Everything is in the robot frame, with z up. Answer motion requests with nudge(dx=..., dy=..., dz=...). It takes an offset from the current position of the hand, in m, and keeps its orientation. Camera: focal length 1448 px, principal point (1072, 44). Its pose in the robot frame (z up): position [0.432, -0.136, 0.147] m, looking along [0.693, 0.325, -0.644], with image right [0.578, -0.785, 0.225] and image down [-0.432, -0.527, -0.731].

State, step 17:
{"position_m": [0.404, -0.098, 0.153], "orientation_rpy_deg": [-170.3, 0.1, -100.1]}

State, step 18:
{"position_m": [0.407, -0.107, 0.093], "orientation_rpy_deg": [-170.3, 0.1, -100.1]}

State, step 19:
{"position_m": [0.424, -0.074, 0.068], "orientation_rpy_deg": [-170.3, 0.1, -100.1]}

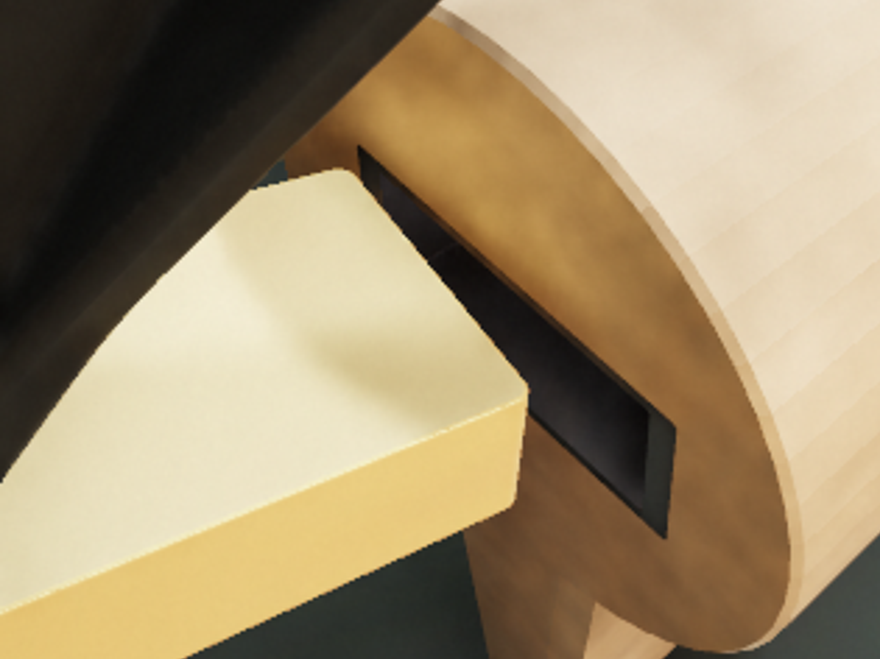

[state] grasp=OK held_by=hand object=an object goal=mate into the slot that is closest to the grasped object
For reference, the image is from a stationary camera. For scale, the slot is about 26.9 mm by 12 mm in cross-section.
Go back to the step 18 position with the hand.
nudge(dx=-0.017, dy=-0.033, dz=0.025)
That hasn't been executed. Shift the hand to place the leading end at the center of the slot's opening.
nudge(dx=0.004, dy=-0.002, dz=-0.004)
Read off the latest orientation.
[-170.3, 0.1, -100.1]
